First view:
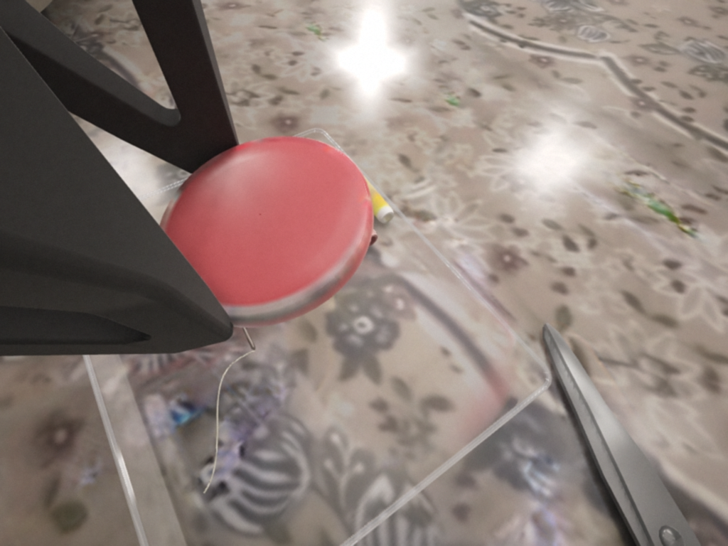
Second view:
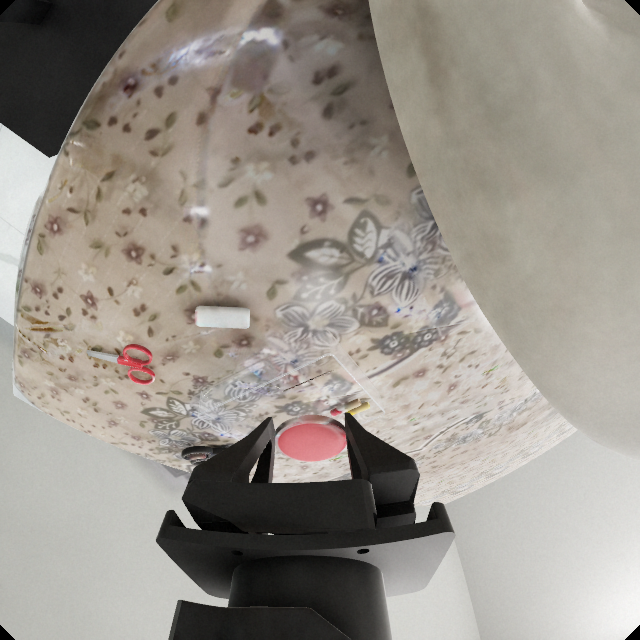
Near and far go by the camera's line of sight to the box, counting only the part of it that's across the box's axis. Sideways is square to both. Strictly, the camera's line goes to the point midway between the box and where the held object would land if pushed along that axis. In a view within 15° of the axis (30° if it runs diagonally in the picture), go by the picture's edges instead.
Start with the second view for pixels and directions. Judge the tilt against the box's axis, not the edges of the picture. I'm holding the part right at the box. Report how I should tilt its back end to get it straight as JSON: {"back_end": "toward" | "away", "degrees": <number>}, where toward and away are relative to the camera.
{"back_end": "away", "degrees": 9}
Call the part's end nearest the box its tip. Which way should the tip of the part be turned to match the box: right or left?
Left
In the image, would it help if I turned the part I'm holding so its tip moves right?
No
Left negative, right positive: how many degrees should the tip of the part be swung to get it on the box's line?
-4°
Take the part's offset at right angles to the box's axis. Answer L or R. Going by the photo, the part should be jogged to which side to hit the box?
L
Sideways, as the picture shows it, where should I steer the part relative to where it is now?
Further left
